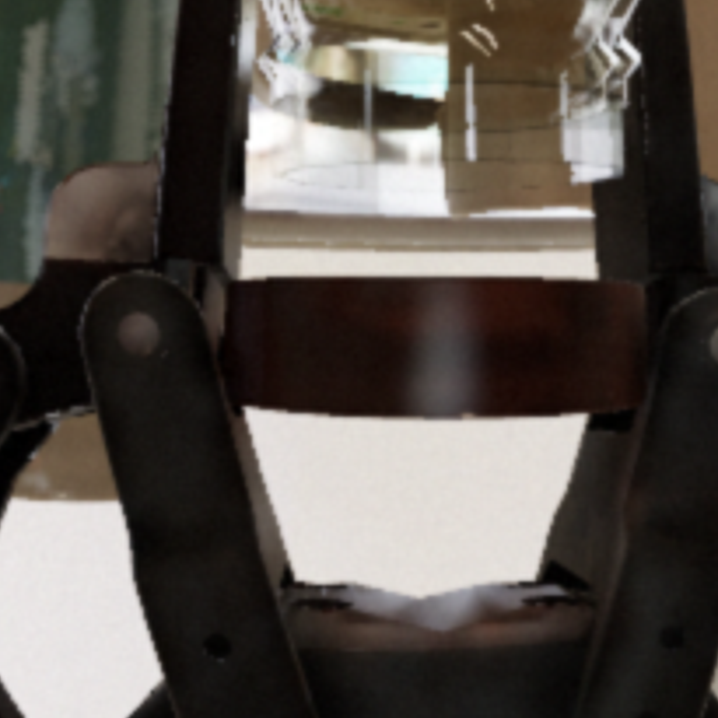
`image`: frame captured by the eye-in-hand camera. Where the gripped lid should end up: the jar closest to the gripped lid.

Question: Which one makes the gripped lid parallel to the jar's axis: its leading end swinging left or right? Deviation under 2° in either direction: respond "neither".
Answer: neither

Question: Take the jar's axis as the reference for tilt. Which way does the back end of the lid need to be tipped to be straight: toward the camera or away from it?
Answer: The back end needs to be tipped away from the camera.

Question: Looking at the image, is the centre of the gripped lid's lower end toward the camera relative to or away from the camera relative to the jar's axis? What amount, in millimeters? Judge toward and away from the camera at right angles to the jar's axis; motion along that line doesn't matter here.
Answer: Hard to tell from this view: somewhere between 7.0 mm toward and 11.0 mm away. A closer look or another angle would help.

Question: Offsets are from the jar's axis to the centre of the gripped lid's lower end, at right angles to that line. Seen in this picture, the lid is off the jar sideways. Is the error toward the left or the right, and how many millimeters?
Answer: Toward the left, 1.8 mm

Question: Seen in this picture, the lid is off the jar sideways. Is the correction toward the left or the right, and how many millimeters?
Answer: Toward the right, 1.8 mm

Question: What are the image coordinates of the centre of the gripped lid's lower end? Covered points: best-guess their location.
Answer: (434, 290)

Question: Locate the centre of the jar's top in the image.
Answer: (450, 178)

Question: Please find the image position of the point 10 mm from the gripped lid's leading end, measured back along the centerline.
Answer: (434, 385)

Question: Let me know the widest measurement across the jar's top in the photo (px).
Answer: 352 px

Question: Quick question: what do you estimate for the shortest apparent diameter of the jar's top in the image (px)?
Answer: 32 px

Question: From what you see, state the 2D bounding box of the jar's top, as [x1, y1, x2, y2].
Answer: [273, 159, 625, 191]

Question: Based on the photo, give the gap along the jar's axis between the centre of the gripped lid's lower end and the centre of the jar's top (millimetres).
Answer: 11.8 mm

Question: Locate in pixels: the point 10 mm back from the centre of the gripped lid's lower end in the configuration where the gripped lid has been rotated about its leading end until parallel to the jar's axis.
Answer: (436, 385)

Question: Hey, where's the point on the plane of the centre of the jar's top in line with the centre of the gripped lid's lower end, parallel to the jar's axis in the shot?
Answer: (433, 177)

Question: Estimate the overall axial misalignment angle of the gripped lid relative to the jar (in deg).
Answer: 4°
